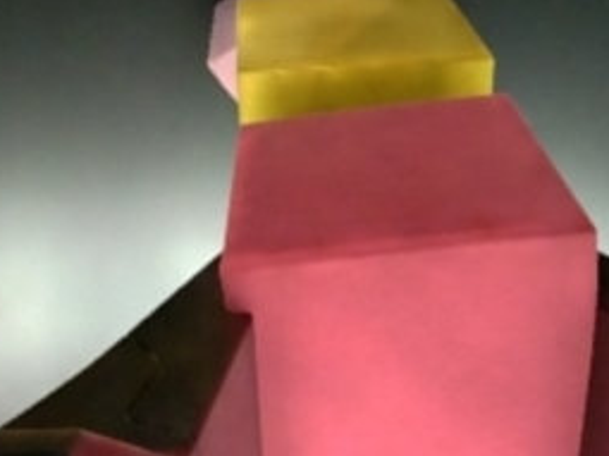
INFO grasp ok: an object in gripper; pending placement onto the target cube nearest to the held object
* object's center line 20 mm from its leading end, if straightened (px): (407, 320)

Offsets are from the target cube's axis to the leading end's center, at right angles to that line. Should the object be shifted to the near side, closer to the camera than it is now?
Yes

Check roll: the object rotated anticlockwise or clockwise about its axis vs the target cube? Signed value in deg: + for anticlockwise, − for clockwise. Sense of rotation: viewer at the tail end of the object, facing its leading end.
3.9
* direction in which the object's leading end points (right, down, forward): [0.00, -0.36, 0.93]
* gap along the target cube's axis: 6.3 mm
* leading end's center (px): (382, 226)

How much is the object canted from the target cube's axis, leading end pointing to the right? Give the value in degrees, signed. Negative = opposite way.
1.8

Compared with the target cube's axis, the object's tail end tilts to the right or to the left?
left
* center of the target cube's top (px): (367, 176)

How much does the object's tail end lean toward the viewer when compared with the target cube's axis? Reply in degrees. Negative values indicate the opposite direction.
2.8

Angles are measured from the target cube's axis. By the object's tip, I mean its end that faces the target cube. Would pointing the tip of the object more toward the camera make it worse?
No
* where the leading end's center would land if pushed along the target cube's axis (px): (376, 202)
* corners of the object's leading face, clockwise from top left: (236, 119), (509, 89), (515, 323), (270, 347)

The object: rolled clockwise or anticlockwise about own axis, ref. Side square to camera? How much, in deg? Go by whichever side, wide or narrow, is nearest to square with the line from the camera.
5.7° clockwise
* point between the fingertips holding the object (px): (378, 266)
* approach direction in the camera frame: [-0.05, -0.40, 0.92]
